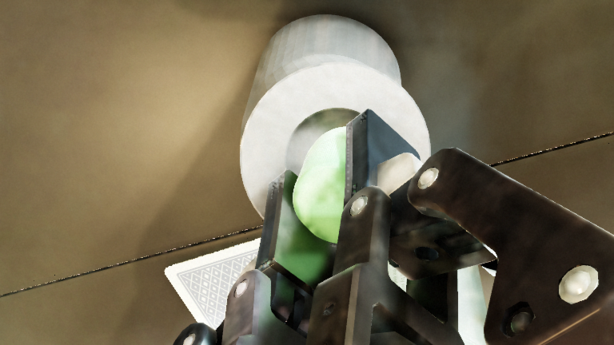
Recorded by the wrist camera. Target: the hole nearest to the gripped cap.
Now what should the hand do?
Swing the gripped cap's back end 16° to the right and 15° toward the top of the picture, pivoting on its leading end. Move the gripped cap 0.32 cm to the left. Then guide it straight in.
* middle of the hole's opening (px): [336, 159]
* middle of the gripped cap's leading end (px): [351, 165]
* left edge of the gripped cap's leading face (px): [308, 161]
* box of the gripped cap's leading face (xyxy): [308, 125, 395, 203]
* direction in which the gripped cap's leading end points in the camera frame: [0.20, -0.47, 0.86]
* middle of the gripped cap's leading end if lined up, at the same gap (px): [340, 165]
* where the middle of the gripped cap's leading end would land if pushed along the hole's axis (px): [347, 159]
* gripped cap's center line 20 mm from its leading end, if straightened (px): [362, 182]
